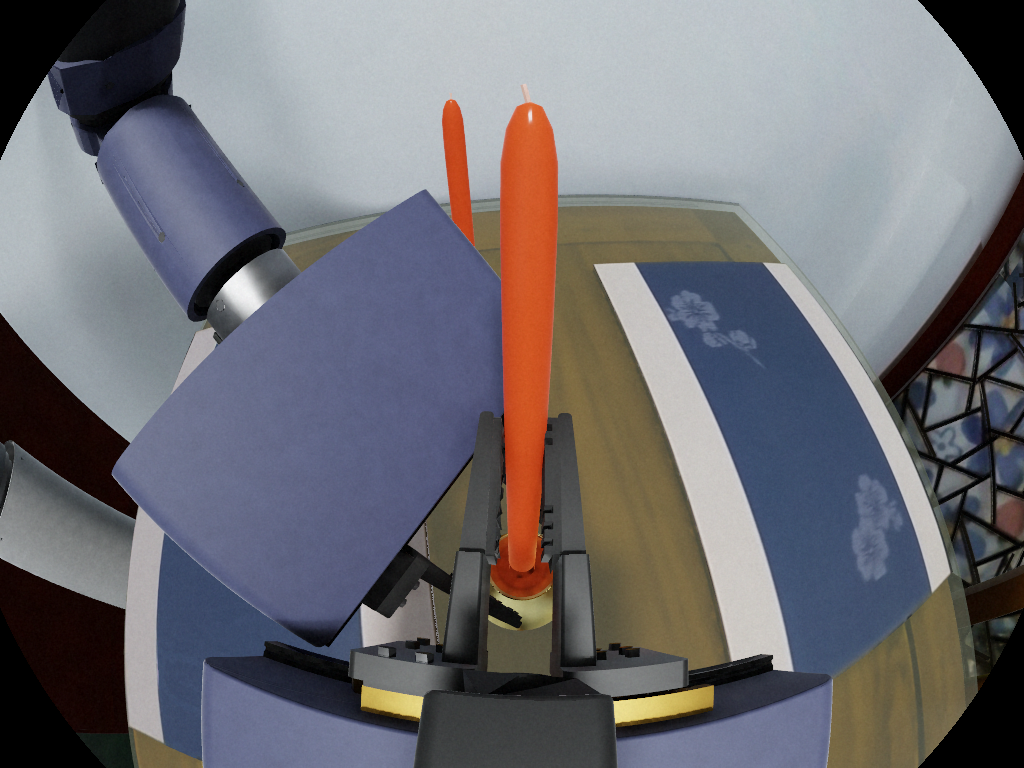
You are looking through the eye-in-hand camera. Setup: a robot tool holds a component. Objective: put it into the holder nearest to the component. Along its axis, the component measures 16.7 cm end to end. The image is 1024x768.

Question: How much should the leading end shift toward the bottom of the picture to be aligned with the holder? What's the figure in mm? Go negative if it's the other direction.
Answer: -0.4

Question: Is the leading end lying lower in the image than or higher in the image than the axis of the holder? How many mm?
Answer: 0.4 mm lower

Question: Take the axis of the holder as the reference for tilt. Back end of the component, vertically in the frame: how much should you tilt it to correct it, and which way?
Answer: 14°, down

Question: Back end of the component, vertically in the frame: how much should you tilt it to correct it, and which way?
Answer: 14°, down
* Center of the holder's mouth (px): (522,564)
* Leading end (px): (522,561)
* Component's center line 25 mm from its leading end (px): (522,536)
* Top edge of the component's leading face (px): (521,549)
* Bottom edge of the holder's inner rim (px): (522,595)
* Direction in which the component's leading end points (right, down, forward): [0.01, 0.76, 0.65]

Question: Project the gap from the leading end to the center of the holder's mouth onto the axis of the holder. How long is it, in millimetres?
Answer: Unclear when looking along the axis: about 3 to 23 mm. A look from the side would help.
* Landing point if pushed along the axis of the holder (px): (521,565)
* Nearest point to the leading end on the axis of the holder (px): (522,560)
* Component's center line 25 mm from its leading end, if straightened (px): (522,550)
